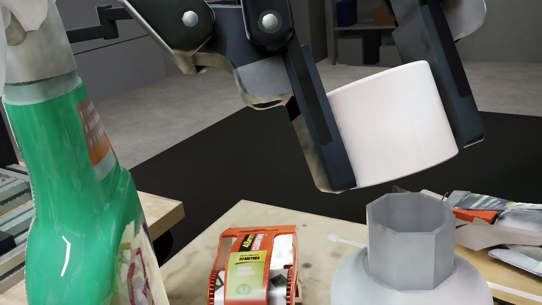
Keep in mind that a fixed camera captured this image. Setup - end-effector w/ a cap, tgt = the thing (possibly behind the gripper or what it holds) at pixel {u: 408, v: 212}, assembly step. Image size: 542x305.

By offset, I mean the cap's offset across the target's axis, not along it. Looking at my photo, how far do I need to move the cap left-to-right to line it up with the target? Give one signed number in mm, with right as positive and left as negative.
+3 mm
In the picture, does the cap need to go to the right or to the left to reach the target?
It needs to go to the right.
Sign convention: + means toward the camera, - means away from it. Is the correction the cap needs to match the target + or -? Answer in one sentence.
The correction is -.
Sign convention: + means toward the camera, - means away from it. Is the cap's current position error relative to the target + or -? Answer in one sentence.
The error is +.
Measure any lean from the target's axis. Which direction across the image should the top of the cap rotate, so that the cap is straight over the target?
Right
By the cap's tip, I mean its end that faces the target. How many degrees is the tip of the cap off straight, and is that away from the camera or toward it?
18°, toward the camera
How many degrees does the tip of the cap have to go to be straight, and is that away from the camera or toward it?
18°, away from the camera
